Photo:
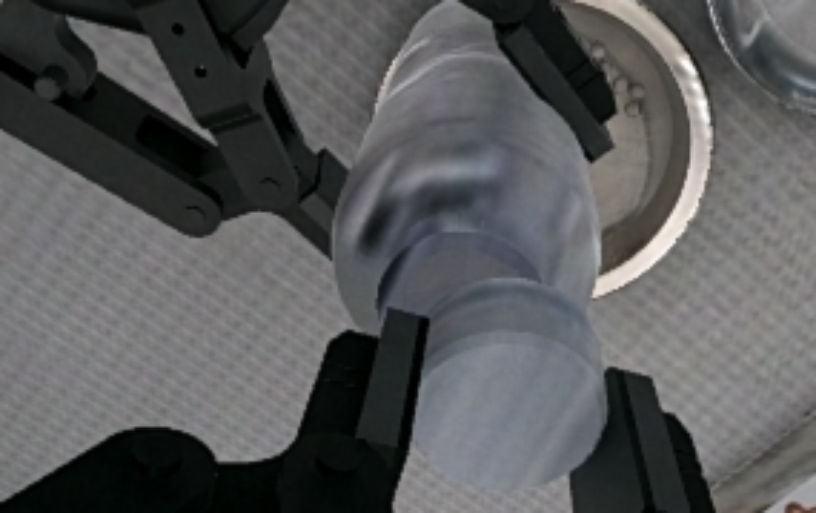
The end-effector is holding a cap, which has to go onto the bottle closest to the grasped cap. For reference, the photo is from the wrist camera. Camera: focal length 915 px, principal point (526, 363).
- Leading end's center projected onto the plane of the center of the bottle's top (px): (507, 346)
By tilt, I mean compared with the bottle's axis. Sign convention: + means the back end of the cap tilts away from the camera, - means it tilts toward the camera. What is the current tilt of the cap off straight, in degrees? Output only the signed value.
+4
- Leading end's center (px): (507, 357)
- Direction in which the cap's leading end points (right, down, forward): [0.00, -0.59, 0.81]
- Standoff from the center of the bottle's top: 3.6 mm
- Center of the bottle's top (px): (458, 347)
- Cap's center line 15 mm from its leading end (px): (506, 415)
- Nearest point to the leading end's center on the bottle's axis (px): (457, 358)
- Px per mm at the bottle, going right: 5.9
